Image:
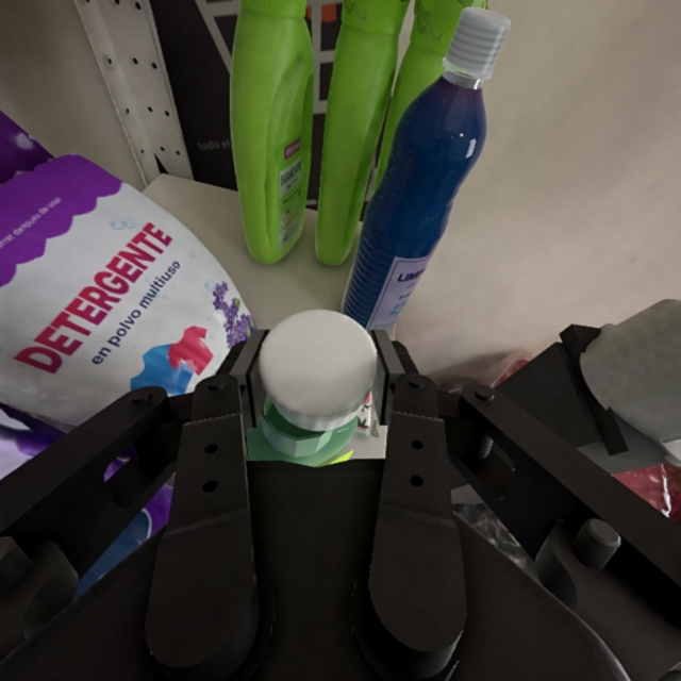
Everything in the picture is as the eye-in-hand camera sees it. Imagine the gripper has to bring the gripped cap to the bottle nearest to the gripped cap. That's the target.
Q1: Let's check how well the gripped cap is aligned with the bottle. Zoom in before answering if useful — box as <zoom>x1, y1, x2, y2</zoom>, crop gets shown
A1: <zoom>240, 330, 430, 520</zoom>
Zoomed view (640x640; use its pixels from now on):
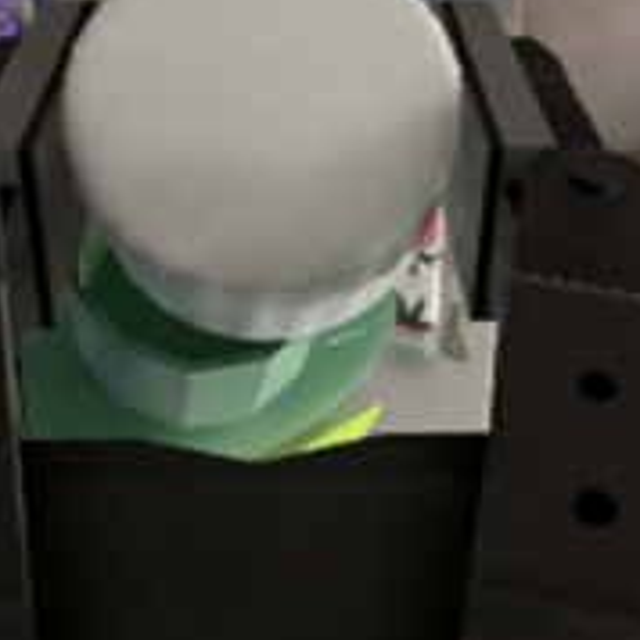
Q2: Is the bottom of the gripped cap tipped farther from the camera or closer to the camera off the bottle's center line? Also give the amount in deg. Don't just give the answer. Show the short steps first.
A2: If it were straight, the gripped cap would be seen about 26° from end-on
It's seen about 15° from end-on
Its top leans 26 - 15 = 11° closer to the camera, so its bottom points farther from the camera
So: 11° farther
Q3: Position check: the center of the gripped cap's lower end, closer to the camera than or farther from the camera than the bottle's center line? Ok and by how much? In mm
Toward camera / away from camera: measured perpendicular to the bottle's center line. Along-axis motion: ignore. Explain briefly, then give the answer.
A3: Bottom at [268, 181], bottle at [206, 230]
Gap along the axis ≈ 6.2 mm
Pushed straight on, it lands at [264, 200]
Its miss has a component of 38.5 px farther from the camera
Scale that way ≈ 6.84 px/mm
Offset = 38.5 / 6.84 = 5.6 mm
So: 5.6 mm farther
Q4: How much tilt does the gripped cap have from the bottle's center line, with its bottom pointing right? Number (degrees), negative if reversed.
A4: 4
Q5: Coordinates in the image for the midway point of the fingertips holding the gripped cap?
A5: [269, 82]
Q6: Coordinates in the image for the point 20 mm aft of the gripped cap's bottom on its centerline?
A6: [267, 135]
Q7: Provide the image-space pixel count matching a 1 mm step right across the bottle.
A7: 7.5
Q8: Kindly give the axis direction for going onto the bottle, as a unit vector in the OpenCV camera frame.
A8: [-0.15, 0.55, 0.82]
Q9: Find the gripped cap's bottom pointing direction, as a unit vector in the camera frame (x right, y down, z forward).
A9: [-0.06, 0.40, 0.92]
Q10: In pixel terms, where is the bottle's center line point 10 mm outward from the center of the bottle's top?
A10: [210, 199]
